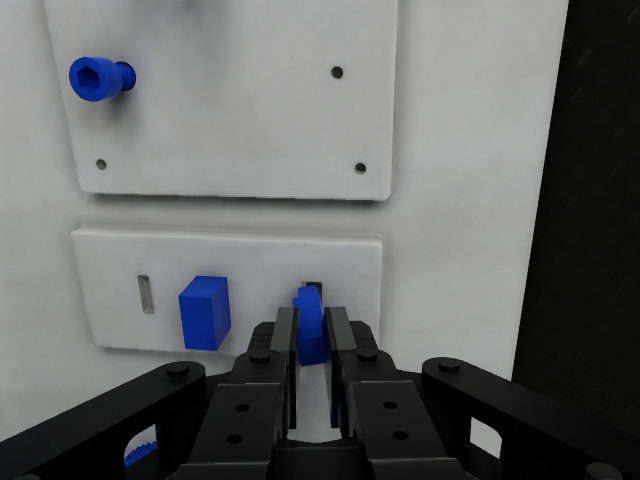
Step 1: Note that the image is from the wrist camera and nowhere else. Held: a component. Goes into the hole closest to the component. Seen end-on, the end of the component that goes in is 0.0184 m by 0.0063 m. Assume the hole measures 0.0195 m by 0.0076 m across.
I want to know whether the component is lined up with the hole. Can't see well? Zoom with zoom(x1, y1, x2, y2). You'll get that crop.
zoom(240, 260, 350, 370)
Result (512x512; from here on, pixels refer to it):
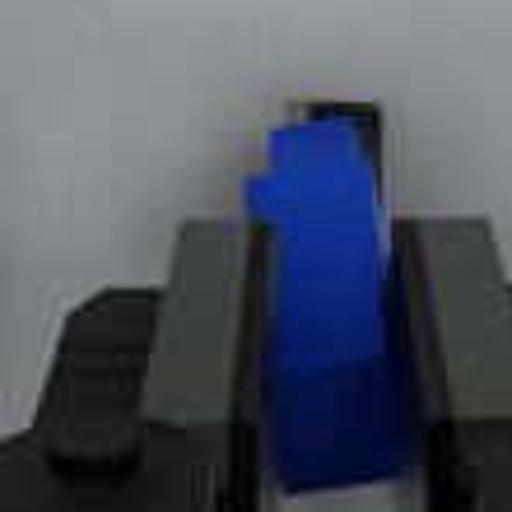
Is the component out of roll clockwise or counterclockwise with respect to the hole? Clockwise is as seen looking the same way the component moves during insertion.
Counterclockwise
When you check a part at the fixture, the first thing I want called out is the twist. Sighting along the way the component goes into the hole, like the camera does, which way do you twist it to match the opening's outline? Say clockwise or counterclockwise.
clockwise
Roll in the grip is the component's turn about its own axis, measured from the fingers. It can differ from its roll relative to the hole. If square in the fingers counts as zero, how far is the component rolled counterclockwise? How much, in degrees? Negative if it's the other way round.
9.6
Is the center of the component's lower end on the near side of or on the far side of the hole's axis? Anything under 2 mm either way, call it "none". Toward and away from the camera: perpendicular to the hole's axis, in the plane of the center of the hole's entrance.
none
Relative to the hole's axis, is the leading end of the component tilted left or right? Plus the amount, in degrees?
9.4 deg left
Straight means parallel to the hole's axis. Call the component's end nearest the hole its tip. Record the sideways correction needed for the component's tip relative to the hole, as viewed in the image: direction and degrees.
Right, 9.4°
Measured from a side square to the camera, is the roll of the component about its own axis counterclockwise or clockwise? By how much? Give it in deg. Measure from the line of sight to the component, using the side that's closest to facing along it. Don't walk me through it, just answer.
8.9 deg counterclockwise
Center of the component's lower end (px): (331, 226)
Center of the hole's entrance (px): (334, 214)
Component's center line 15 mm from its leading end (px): (333, 331)
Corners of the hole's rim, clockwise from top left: (283, 100), (380, 105), (384, 325), (290, 319)
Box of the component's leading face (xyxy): [269, 115, 390, 333]
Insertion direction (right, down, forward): [0.14, -0.35, 0.92]
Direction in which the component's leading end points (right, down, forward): [-0.03, -0.37, 0.93]
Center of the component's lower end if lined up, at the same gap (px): (330, 228)
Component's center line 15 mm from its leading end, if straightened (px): (297, 329)
